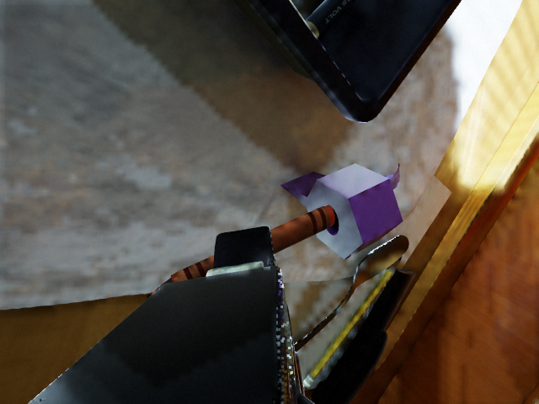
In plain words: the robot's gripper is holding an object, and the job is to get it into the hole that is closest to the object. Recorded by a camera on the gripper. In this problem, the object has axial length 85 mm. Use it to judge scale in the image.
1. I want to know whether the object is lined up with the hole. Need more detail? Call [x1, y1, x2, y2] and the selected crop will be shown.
[260, 130, 400, 270]
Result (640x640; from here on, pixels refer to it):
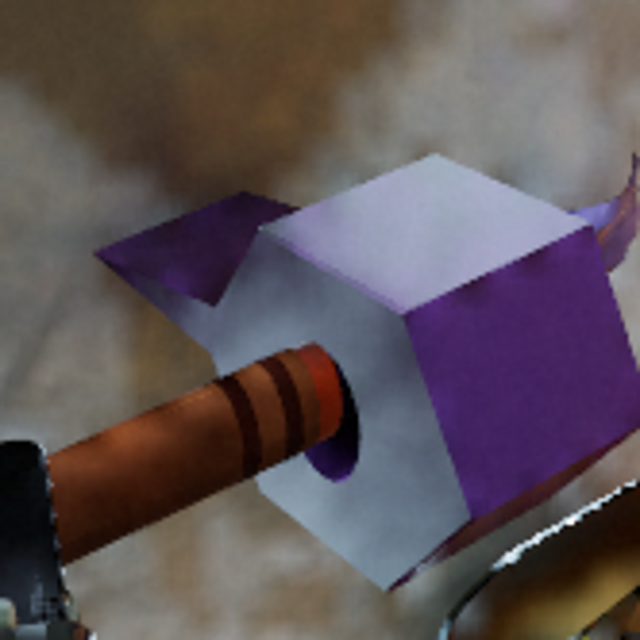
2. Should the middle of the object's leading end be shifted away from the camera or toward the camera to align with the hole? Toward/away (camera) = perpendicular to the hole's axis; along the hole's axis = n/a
Away
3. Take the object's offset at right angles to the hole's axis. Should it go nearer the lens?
No
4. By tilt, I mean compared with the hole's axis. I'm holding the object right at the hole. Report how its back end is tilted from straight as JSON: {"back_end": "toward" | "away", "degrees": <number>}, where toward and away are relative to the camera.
{"back_end": "away", "degrees": 7}
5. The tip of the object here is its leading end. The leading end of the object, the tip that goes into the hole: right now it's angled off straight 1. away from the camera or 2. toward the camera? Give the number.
2
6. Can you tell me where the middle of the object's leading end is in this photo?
[323, 387]
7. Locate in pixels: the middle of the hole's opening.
[322, 414]
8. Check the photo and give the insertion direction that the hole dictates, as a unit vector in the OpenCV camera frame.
[0.85, -0.36, 0.39]
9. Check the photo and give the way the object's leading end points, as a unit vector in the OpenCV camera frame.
[0.89, -0.37, 0.28]
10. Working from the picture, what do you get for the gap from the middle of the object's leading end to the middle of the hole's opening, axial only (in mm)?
5.8 mm
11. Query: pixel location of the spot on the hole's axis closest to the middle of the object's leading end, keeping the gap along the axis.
[281, 434]
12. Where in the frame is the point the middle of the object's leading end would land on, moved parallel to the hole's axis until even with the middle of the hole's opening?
[367, 366]
